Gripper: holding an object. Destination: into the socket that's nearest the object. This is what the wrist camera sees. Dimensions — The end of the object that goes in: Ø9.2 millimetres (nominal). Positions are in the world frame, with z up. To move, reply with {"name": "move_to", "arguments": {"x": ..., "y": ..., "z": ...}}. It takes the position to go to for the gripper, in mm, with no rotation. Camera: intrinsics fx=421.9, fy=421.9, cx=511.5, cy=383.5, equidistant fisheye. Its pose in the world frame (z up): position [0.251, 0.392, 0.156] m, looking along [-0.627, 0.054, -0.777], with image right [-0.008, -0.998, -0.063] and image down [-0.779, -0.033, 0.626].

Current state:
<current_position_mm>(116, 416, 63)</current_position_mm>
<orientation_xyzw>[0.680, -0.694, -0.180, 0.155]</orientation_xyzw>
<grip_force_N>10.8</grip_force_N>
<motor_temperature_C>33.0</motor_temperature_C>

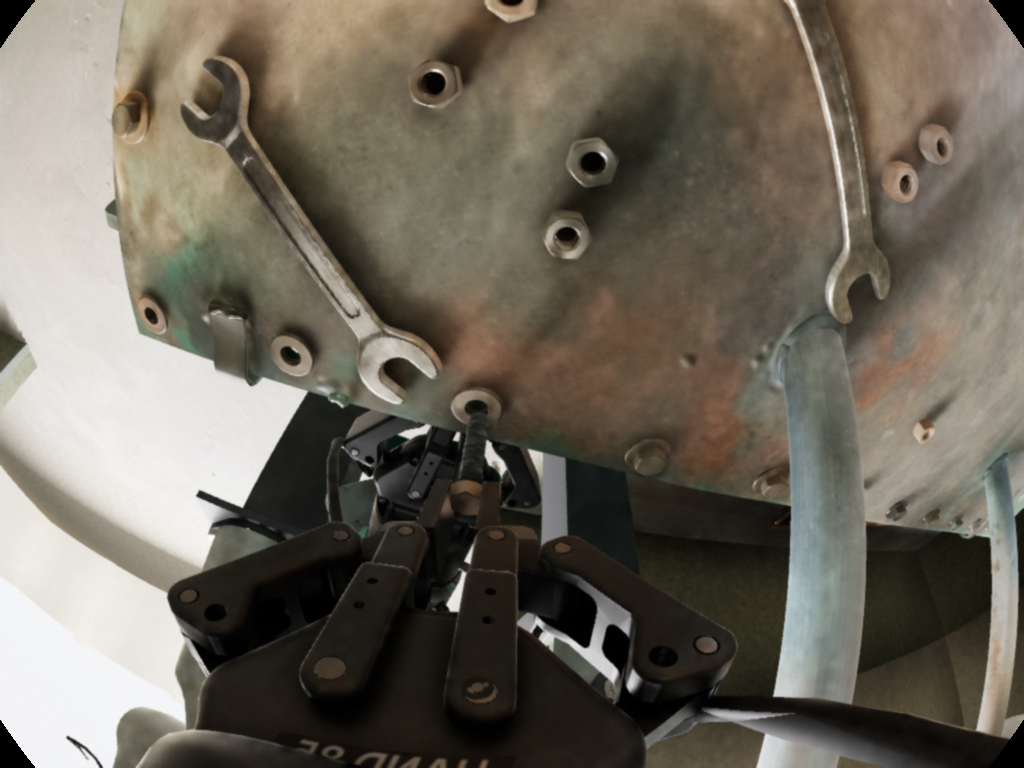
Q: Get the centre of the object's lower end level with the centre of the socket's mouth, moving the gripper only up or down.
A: {"name": "move_to", "arguments": {"x": 116, "y": 416, "z": 60}}
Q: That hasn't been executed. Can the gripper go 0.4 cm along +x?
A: {"name": "move_to", "arguments": {"x": 120, "y": 416, "z": 63}}
